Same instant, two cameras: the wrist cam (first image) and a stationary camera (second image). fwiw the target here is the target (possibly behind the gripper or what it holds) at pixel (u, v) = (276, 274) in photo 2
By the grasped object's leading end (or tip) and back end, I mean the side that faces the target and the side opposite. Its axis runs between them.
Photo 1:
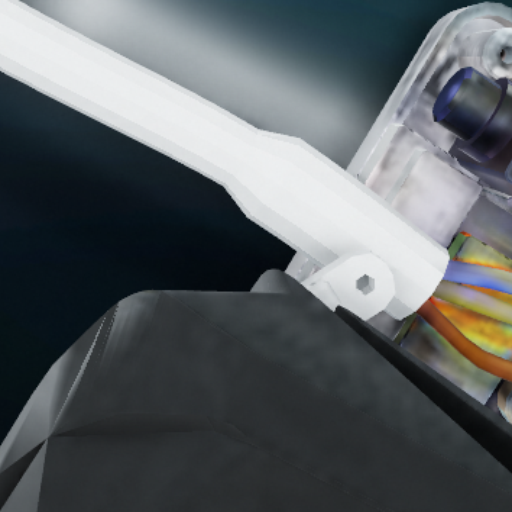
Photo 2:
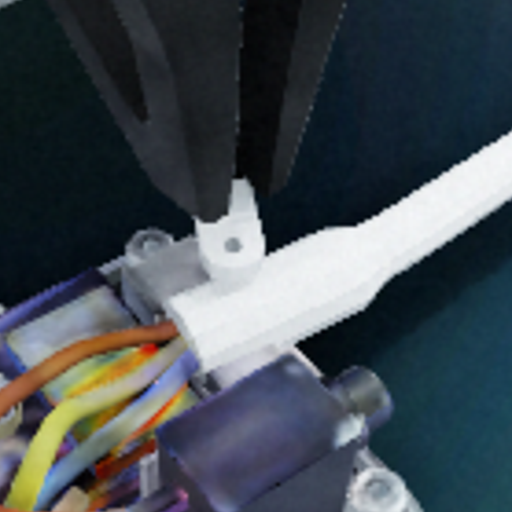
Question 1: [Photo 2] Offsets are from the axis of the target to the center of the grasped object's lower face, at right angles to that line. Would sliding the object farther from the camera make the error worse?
Yes

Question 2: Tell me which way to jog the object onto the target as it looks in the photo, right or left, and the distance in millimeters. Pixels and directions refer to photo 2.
Right, 7.0 millimeters

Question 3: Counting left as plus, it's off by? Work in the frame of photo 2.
7.0 mm
